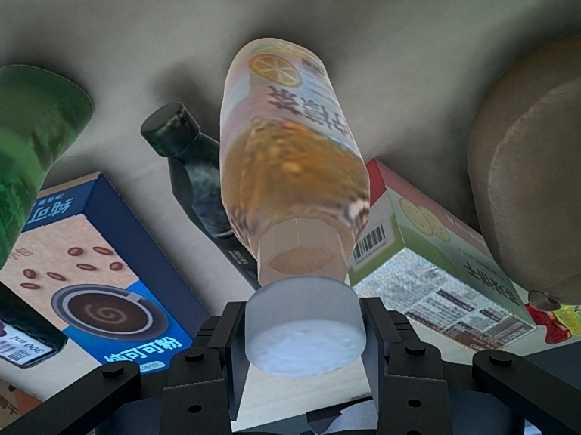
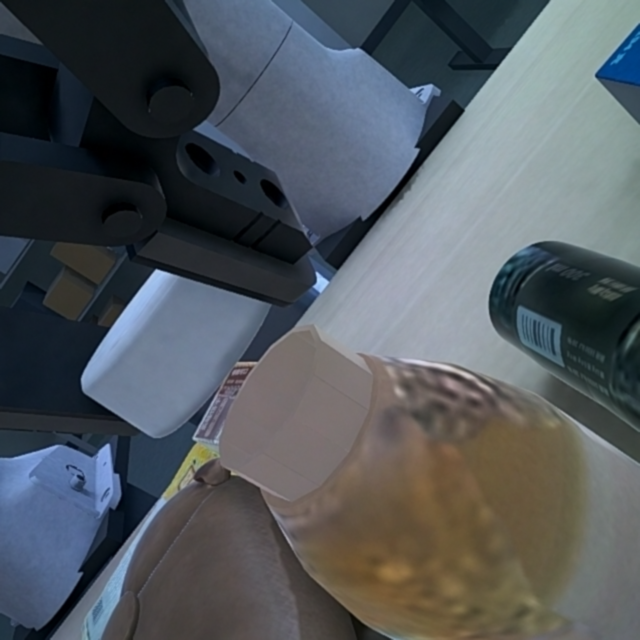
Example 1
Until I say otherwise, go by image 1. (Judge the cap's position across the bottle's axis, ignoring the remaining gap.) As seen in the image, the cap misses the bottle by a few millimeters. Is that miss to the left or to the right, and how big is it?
To the left, 2 mm

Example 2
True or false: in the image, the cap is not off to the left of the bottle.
False

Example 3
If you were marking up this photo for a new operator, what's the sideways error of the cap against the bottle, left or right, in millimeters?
Left, 2 mm

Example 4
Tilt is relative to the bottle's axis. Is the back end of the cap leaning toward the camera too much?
No

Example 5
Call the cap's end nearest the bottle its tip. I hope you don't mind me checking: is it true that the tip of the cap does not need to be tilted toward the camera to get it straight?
Yes
